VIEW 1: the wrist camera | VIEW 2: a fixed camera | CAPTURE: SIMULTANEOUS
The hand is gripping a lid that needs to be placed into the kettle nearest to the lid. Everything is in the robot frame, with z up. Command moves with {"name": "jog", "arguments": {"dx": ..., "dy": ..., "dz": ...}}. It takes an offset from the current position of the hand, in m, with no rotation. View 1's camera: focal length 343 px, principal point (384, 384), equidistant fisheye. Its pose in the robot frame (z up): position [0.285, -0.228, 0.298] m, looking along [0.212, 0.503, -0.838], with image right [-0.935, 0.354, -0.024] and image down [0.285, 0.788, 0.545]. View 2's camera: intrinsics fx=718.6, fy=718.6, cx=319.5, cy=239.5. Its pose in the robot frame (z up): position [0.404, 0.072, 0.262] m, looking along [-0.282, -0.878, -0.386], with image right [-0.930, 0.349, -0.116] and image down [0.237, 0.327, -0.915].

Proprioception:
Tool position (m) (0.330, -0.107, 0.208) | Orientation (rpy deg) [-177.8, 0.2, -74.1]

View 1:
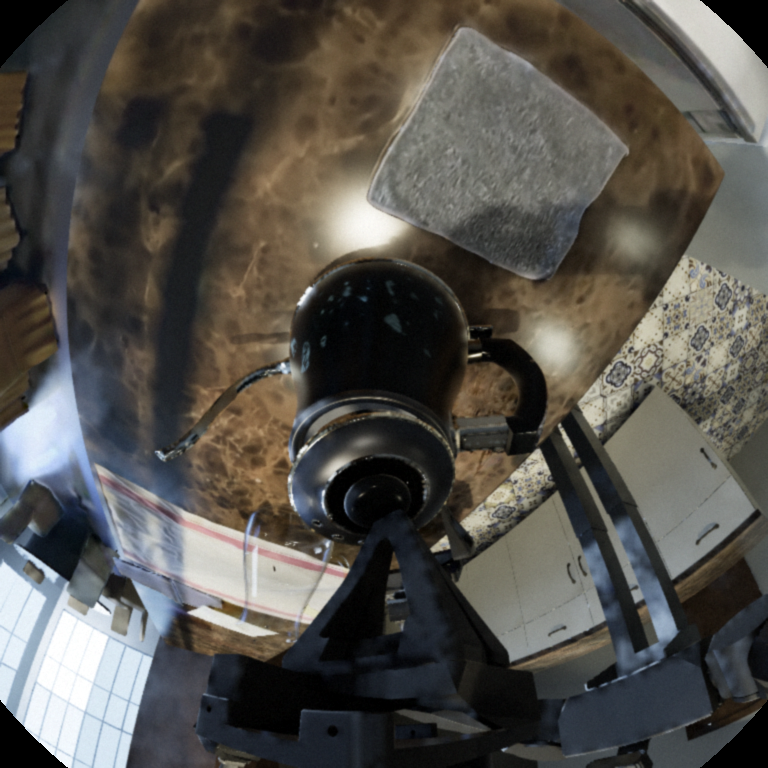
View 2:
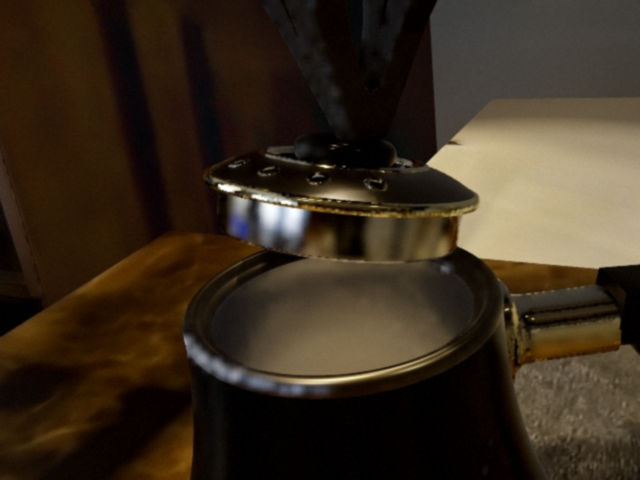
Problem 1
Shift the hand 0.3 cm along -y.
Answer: {"name": "jog", "arguments": {"dx": 0.000, "dy": -0.003, "dz": 0.000}}

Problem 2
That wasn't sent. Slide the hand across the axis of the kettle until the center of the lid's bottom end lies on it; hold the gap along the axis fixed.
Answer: {"name": "jog", "arguments": {"dx": 0.004, "dy": 0.009, "dz": 0.000}}
